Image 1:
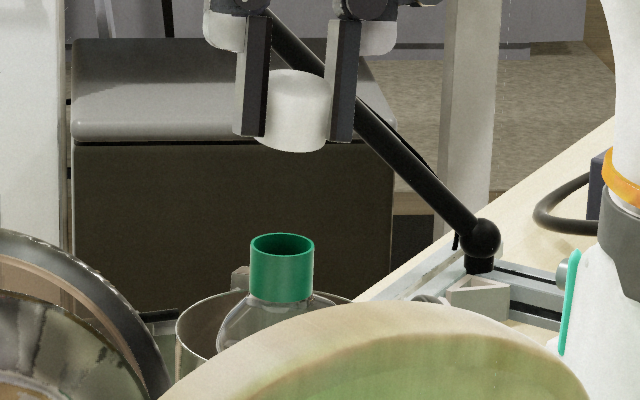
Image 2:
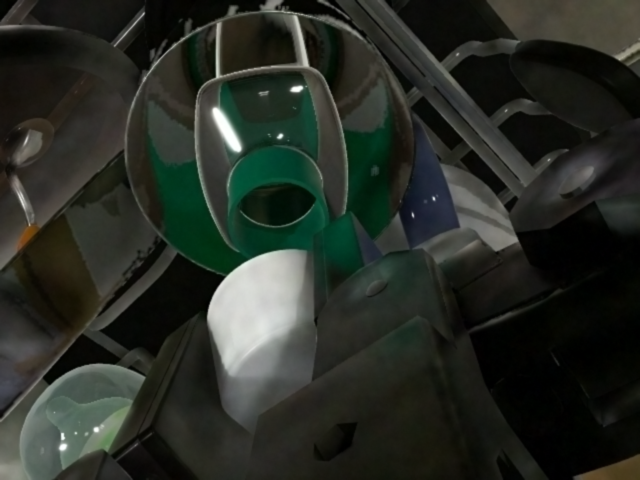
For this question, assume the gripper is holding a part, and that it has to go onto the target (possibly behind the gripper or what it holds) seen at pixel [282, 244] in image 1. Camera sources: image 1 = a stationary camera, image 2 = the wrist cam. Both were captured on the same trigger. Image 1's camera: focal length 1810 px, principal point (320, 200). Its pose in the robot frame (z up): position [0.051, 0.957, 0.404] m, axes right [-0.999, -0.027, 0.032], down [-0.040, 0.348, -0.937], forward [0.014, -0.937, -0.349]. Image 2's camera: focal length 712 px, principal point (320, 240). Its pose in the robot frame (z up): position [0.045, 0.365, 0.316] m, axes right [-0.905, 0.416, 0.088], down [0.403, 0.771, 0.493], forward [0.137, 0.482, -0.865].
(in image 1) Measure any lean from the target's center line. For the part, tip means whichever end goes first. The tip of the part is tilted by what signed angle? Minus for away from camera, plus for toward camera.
-5°
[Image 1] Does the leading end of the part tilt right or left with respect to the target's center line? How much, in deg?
left, 7 deg
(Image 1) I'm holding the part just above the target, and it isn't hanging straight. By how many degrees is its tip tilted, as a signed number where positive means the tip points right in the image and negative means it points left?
-7°
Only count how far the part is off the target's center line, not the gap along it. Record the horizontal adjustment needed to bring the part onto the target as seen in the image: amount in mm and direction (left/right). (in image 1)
0.9 mm left
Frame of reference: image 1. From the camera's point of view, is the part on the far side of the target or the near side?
The far side
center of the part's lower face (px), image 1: (288, 136)
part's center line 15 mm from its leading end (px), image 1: (295, 92)
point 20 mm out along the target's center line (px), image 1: (284, 184)
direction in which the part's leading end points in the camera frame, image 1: [-0.15, 0.89, 0.42]
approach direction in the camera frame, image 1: [-0.03, 0.94, 0.35]
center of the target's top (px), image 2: (278, 224)
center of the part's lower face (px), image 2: (283, 313)
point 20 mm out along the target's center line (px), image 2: (283, 278)
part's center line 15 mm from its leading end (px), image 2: (304, 378)
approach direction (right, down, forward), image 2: [-0.09, -0.49, 0.87]
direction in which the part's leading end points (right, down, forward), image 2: [-0.23, -0.50, 0.84]
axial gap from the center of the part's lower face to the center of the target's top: 34.8 mm
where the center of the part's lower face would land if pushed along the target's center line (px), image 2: (275, 210)
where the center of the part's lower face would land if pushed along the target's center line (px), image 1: (285, 240)
